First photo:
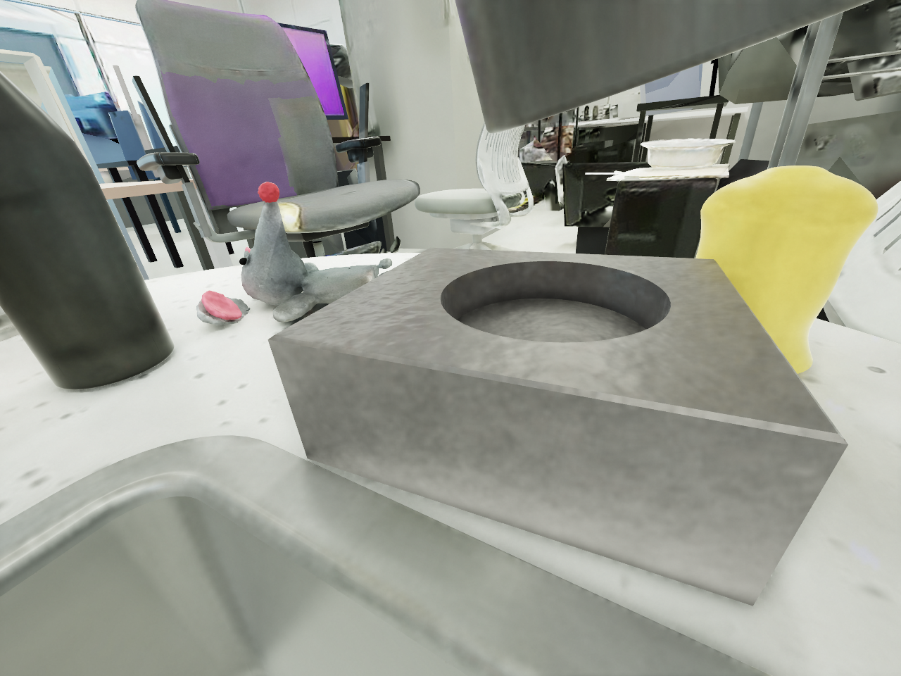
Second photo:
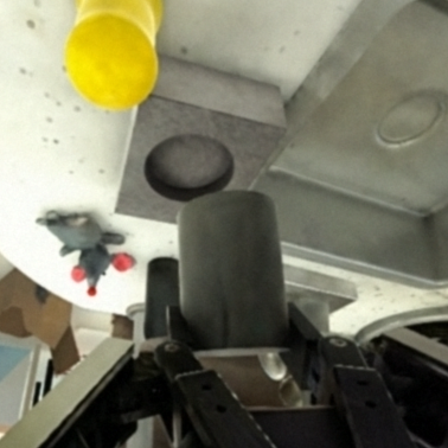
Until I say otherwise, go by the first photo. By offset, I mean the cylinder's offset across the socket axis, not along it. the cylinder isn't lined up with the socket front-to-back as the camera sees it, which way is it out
forward, toward the camera

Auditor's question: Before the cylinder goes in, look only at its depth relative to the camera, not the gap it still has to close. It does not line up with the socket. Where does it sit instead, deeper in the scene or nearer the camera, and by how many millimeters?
Nearer the camera, 14 mm

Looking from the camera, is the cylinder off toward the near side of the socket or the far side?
Near side

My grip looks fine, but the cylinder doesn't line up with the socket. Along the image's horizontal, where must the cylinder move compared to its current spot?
To the left of it.

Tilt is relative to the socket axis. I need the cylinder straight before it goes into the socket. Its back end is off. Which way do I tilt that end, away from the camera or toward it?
Away from the camera.

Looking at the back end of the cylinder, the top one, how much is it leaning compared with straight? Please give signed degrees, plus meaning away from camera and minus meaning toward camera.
-6°

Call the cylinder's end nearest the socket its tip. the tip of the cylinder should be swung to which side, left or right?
left

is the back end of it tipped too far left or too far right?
left
